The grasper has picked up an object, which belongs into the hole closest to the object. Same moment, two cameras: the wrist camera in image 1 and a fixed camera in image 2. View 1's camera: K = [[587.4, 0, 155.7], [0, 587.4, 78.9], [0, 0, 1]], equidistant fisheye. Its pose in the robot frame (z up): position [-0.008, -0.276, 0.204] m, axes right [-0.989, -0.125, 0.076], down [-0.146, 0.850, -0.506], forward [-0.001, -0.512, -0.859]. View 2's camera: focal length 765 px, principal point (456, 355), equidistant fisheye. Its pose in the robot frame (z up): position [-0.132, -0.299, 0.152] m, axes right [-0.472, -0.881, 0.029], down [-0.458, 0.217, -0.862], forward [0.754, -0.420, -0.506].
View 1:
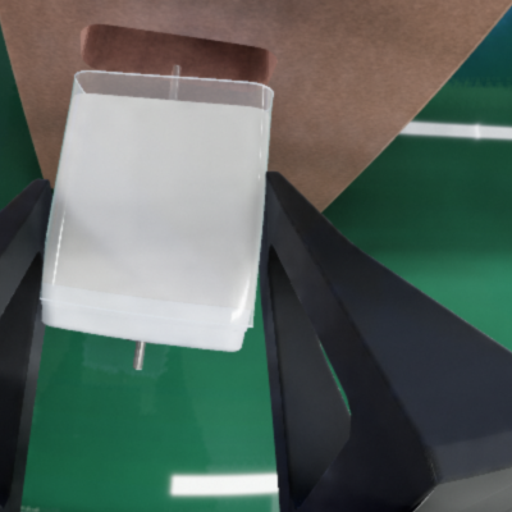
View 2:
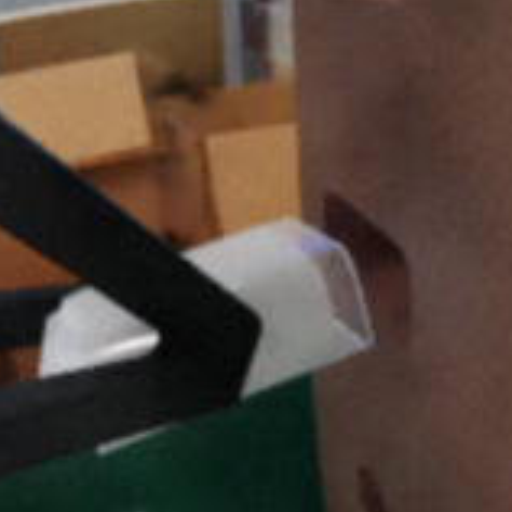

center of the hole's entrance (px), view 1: (177, 60)
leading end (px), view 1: (177, 65)
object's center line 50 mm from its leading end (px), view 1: (146, 300)
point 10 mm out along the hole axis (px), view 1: (171, 99)
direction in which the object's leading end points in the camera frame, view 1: [0.13, -0.92, 0.37]
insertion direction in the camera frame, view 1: [0.13, -0.85, 0.51]
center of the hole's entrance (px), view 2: (362, 263)
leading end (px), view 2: (355, 264)
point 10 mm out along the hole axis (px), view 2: (311, 272)
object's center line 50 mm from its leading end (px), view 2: (94, 361)
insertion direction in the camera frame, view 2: [0.88, -0.22, 0.42]
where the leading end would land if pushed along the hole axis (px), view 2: (363, 263)
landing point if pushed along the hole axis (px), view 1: (178, 60)
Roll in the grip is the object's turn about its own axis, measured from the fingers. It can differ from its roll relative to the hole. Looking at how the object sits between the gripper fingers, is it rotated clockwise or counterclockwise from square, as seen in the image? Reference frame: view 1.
Counterclockwise
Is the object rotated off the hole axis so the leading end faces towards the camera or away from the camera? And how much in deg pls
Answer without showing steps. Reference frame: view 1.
towards, 9°
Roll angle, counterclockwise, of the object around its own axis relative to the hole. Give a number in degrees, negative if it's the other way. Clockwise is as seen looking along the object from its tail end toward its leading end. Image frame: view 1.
10
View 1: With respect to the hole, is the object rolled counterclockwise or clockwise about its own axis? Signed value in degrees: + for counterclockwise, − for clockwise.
10
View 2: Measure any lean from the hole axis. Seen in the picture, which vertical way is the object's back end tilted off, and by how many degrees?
Down, 8°
